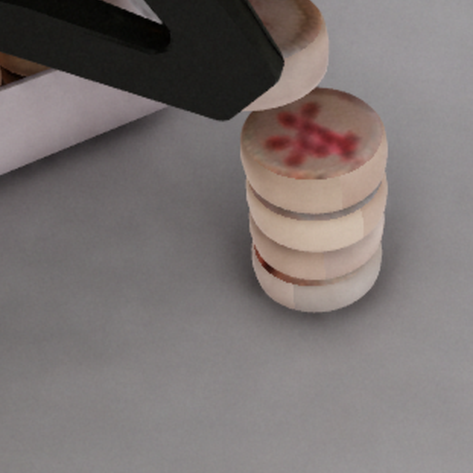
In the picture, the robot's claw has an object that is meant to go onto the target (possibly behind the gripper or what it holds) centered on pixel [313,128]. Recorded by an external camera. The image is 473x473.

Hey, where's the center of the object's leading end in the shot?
(251, 68)
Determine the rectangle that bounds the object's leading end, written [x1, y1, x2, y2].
[171, 26, 328, 116]
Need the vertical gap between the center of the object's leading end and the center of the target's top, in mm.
12.4 mm
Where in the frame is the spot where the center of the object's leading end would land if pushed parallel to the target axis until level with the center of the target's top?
(259, 122)
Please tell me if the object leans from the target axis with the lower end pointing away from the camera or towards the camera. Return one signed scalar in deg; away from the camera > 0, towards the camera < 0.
-3
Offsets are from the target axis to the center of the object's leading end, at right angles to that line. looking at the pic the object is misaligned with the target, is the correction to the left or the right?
to the right
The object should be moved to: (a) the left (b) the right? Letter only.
b
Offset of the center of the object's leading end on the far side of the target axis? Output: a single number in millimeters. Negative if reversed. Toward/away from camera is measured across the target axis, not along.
2.7
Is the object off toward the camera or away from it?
away
